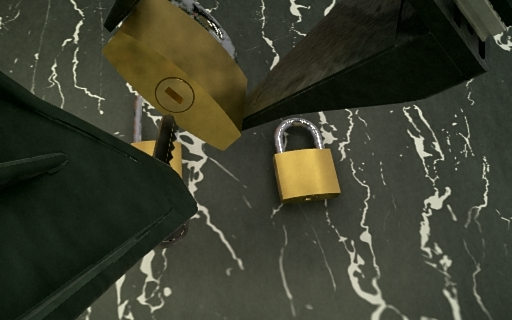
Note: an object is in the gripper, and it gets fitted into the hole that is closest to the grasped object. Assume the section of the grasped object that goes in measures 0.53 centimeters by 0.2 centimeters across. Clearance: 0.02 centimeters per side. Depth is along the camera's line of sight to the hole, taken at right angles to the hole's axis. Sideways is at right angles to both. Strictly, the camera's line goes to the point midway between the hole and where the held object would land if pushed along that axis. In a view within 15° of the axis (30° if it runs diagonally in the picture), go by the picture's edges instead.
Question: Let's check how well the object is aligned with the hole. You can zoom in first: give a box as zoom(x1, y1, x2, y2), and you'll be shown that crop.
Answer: zoom(120, 80, 220, 180)
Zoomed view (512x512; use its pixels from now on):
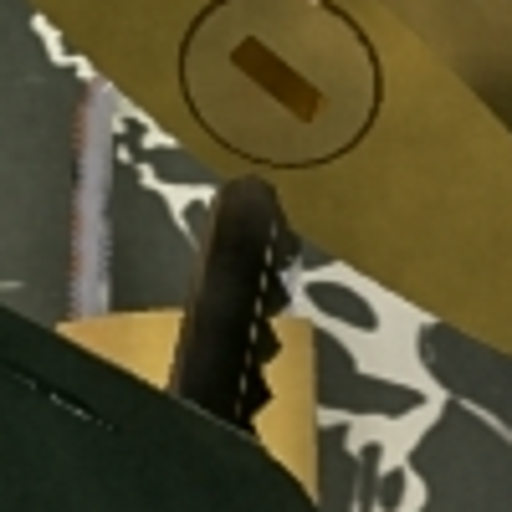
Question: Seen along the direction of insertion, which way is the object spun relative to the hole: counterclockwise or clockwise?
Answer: It's spun counterclockwise.
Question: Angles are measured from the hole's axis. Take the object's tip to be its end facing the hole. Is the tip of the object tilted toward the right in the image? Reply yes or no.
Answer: no
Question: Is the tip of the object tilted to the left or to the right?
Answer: The tip is tilted to the left.
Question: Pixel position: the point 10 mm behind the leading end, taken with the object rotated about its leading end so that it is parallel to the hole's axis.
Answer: (217, 283)
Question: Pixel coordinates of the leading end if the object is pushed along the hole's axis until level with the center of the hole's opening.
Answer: (286, 86)
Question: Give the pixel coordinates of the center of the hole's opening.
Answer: (279, 80)
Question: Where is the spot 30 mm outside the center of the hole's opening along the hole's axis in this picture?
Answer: (175, 372)
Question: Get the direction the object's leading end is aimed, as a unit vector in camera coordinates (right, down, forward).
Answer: [0.02, -0.74, 0.68]
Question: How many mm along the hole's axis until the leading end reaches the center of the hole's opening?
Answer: 11.3 mm
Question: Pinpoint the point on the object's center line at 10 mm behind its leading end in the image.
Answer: (225, 315)
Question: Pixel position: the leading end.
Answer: (252, 184)
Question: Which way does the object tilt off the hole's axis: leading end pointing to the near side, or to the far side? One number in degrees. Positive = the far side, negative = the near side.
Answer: -11
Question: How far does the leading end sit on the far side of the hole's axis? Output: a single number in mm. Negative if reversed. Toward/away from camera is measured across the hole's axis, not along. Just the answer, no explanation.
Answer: +0.2
